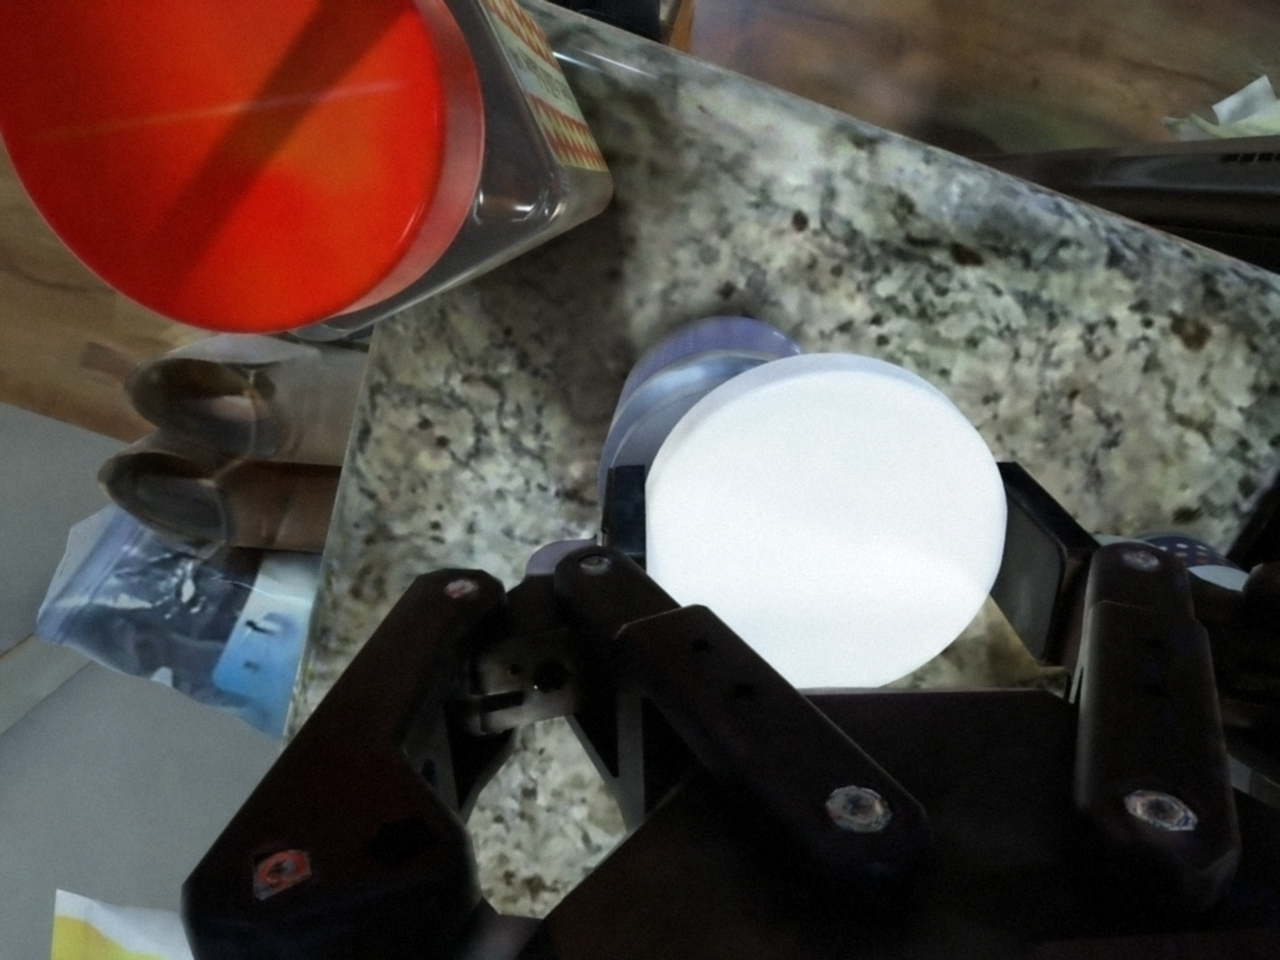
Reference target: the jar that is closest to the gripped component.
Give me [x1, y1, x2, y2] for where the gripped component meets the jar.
[570, 240, 1240, 910]
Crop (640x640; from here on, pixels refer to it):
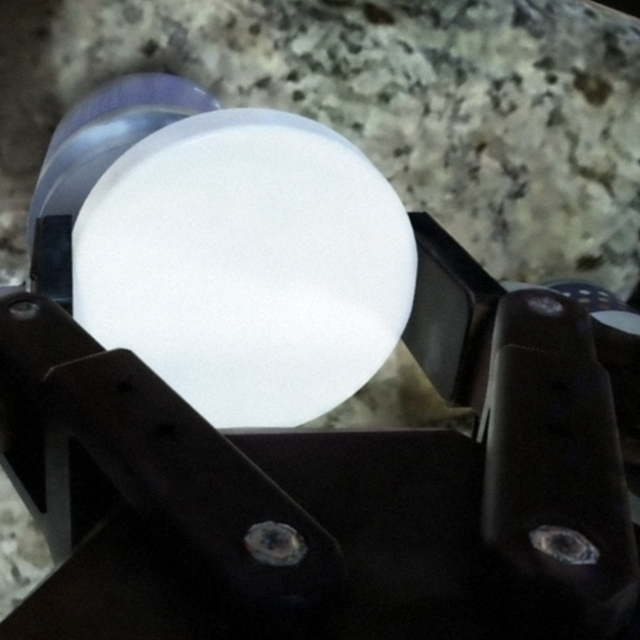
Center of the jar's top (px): (155, 261)
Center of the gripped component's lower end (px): (231, 269)
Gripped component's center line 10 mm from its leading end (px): (240, 292)
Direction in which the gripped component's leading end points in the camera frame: [0.02, -0.38, 0.93]
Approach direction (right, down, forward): [0.05, -0.34, 0.94]
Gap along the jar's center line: 25.6 mm
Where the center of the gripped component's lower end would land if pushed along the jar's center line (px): (215, 226)
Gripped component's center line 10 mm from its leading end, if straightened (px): (239, 290)

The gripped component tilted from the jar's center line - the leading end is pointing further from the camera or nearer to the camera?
Nearer

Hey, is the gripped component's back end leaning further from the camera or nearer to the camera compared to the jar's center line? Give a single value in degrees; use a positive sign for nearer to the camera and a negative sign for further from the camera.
-3

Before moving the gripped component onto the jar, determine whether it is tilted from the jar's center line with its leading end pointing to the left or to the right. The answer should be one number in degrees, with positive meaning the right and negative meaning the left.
-1

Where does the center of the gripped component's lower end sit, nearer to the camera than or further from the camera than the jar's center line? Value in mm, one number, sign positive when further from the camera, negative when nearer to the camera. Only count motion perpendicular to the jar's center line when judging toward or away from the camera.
-5.1

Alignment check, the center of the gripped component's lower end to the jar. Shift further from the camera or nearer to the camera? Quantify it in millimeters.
5.1 mm further
